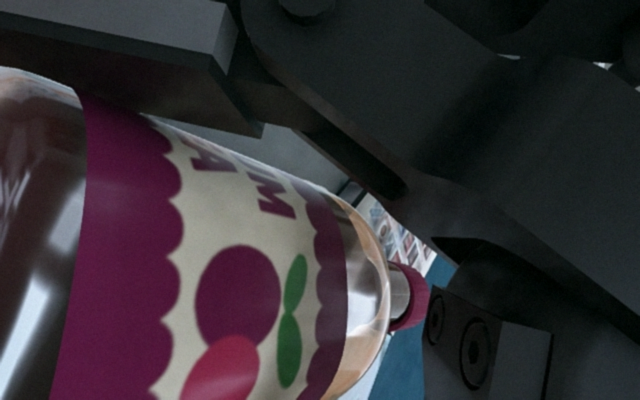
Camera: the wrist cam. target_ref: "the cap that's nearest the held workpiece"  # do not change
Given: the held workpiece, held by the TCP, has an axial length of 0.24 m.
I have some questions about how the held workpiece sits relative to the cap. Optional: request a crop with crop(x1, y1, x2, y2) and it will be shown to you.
crop(160, 120, 440, 400)
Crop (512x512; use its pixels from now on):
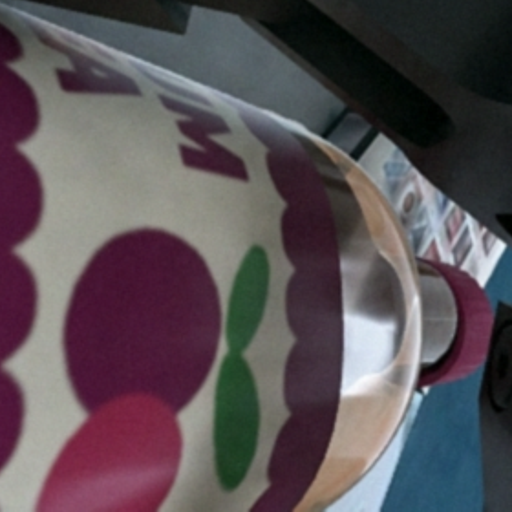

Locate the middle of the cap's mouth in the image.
(405, 319)

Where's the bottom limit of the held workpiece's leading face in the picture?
(409, 369)

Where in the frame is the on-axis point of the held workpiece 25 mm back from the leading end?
(351, 312)

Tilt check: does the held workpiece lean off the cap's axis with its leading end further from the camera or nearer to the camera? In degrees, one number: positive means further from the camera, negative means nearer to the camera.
2

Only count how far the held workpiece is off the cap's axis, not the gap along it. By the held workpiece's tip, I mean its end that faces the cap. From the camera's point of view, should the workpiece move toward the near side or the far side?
Toward the far side.

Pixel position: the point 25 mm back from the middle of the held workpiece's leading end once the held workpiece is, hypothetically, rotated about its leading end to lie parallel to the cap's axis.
(347, 312)

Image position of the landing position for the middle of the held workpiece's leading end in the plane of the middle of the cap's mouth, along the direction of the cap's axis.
(413, 312)

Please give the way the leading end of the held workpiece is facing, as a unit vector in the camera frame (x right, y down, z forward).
[0.59, 0.21, 0.78]

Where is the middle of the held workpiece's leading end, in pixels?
(405, 312)
